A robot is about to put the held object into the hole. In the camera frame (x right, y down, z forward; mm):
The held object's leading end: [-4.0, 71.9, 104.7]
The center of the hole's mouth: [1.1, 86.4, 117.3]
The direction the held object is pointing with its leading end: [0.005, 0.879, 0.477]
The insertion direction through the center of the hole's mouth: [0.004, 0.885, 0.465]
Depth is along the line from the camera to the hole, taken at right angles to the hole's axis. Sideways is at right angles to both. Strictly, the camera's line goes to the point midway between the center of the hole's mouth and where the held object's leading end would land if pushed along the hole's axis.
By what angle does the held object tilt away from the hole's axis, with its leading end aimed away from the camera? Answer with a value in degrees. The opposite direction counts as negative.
0.8

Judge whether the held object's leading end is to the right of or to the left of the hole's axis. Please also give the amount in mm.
left, 5.2 mm

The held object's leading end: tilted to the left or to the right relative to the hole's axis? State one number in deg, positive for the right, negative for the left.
0.1

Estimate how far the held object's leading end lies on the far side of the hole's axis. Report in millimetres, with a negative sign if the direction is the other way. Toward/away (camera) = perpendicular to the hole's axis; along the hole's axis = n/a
-4.2
